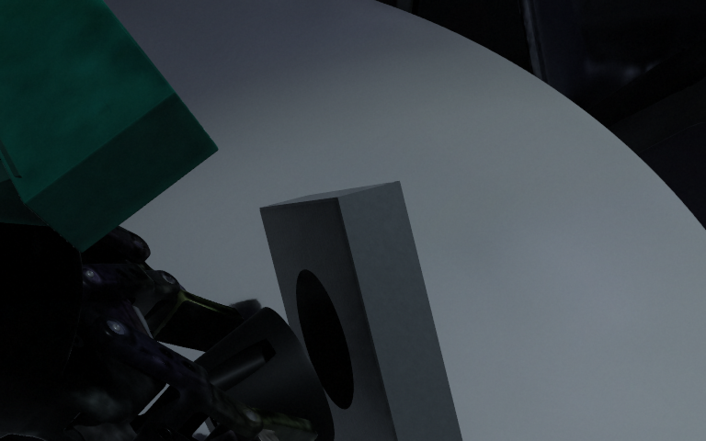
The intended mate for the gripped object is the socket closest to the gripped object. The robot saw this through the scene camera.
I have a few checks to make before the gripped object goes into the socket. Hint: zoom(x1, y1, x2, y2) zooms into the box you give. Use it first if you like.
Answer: zoom(210, 181, 470, 441)
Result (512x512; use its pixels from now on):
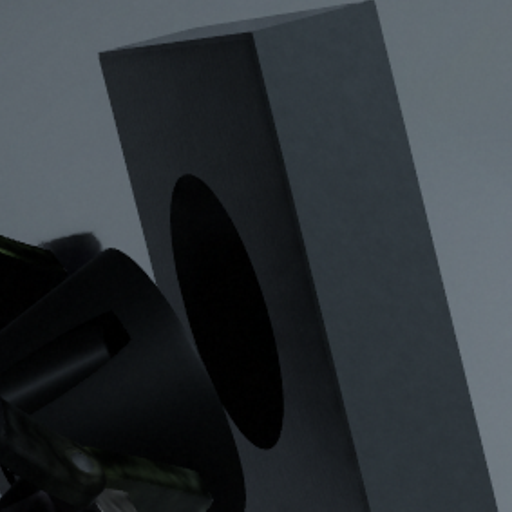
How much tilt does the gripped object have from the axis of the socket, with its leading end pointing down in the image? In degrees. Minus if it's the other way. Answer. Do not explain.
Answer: -8
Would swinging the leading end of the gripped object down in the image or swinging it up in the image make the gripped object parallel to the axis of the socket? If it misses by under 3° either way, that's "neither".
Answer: down
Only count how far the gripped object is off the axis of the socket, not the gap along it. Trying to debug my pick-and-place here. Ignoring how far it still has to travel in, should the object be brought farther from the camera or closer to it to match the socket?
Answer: Farther
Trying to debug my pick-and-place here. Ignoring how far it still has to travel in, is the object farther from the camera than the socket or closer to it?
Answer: Closer
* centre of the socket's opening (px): (223, 311)
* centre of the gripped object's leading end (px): (168, 384)
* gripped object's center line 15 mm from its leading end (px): (105, 416)
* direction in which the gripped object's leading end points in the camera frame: [0.85, -0.38, 0.37]
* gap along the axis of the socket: 23 mm
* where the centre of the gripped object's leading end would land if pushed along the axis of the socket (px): (266, 352)
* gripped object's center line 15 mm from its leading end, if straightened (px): (101, 406)
